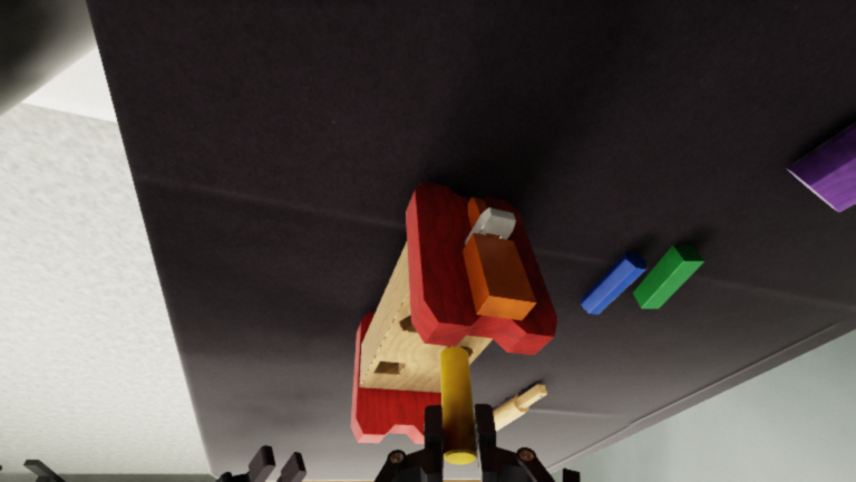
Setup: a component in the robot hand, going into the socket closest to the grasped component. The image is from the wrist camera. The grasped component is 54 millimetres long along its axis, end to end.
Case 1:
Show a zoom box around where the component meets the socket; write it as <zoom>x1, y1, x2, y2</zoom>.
<zoom>370, 320, 530, 480</zoom>
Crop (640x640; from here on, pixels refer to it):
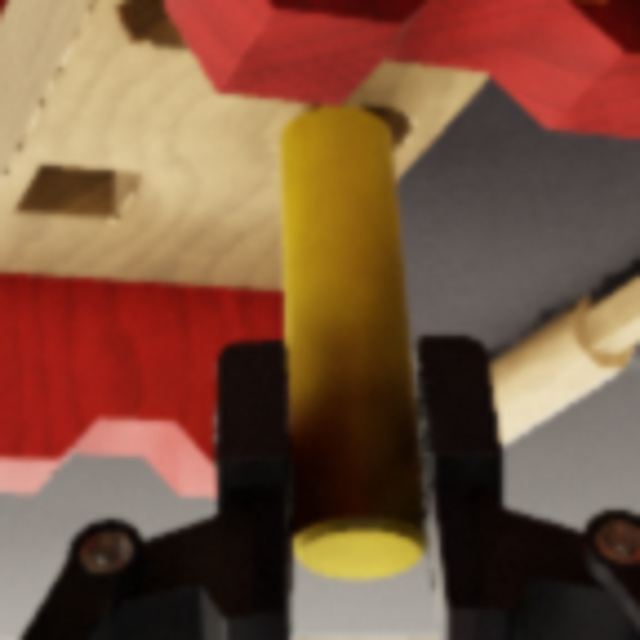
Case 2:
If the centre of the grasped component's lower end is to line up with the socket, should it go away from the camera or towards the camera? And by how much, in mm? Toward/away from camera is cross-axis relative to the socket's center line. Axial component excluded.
away, 4.2 mm
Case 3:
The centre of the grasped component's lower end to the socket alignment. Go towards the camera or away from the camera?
away
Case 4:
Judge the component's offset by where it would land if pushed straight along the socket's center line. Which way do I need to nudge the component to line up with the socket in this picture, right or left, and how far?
Right, 2.9 mm
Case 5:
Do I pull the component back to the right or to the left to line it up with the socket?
right
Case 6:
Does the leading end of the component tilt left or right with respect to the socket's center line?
right
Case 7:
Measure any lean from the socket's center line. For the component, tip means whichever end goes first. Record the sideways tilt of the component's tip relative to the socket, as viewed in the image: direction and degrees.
Right, 4°
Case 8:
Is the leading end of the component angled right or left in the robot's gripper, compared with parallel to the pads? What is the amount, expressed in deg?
0 degrees
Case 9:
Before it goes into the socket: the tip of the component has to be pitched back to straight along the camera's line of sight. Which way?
Toward the lens
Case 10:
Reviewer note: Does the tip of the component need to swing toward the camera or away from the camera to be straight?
The tip needs to swing 7° toward the camera.
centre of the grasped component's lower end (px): (335, 133)
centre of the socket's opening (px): (356, 134)
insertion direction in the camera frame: [-0.07, -0.72, 0.69]
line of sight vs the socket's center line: 64 degrees
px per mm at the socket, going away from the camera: 3.3
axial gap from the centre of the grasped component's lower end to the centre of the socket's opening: 1.5 mm
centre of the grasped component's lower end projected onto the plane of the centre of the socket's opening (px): (334, 123)
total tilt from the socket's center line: 8 degrees
